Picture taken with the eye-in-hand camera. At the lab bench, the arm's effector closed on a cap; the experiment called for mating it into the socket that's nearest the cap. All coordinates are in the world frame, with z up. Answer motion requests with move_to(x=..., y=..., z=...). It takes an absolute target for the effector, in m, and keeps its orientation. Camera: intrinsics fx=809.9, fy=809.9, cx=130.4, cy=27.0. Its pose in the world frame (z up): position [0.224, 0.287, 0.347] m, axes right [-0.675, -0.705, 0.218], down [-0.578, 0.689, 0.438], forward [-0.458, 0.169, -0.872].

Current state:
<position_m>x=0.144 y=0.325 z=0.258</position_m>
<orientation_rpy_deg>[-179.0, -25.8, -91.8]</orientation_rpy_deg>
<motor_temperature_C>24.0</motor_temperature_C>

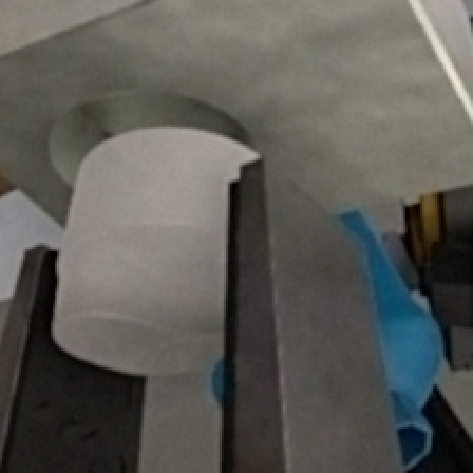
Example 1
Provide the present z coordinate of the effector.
0.258

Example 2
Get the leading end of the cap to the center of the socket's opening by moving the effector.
move_to(x=0.145, y=0.326, z=0.249)
